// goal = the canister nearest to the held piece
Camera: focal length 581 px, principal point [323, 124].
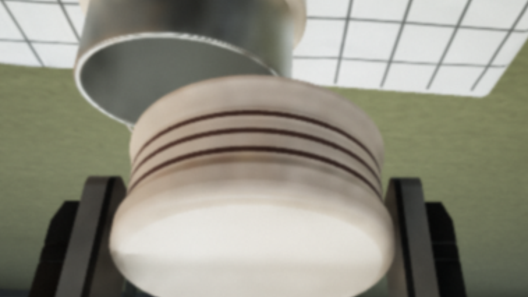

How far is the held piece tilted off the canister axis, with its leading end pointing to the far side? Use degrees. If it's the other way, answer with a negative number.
12
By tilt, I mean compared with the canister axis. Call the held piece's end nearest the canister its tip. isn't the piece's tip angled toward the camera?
no
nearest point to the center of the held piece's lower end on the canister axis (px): [178, 152]
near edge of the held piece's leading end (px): [275, 74]
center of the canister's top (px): [185, 95]
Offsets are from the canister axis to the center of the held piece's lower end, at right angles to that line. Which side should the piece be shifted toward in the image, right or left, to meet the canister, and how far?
Left, 21 mm
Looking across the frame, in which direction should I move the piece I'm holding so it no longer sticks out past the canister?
To the left.
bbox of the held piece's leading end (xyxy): [131, 73, 384, 218]
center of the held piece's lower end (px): [259, 158]
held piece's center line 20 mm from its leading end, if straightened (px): [255, 233]
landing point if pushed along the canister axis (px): [263, 101]
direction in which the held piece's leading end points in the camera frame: [-0.03, -0.79, 0.61]
